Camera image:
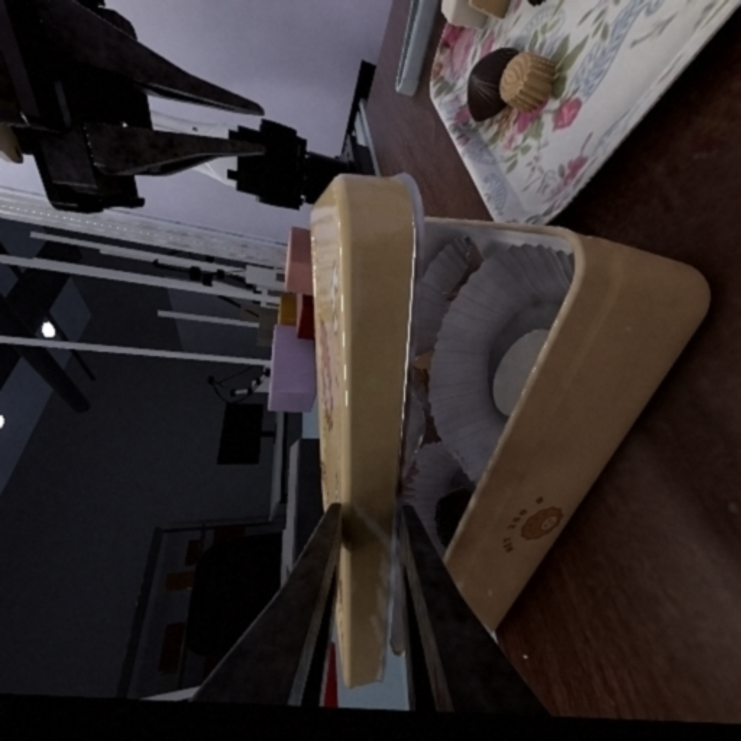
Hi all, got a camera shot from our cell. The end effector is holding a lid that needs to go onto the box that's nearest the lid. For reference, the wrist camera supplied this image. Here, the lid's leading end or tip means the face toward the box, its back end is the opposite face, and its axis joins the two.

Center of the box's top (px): (403,426)
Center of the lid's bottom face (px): (361,428)
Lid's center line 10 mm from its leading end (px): (340,430)
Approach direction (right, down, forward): [0.95, 0.08, 0.32]
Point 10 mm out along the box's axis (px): (385,426)
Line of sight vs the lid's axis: 80°
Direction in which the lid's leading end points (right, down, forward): [0.98, -0.06, 0.21]
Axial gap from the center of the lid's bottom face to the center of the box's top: 21.5 mm
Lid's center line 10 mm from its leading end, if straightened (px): (341,427)
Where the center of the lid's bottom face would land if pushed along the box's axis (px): (403,429)
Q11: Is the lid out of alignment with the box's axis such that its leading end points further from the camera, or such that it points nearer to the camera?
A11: Nearer
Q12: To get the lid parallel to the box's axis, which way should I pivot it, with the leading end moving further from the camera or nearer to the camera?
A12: Further
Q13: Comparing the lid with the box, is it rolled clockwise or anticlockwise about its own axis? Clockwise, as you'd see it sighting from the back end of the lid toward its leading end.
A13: Anticlockwise
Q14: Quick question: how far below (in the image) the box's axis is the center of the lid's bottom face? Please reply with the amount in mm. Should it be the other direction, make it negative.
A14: +1.2
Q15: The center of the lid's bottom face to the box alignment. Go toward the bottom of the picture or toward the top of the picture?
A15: Up
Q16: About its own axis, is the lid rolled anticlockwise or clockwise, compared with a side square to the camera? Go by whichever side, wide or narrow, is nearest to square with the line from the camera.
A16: Clockwise
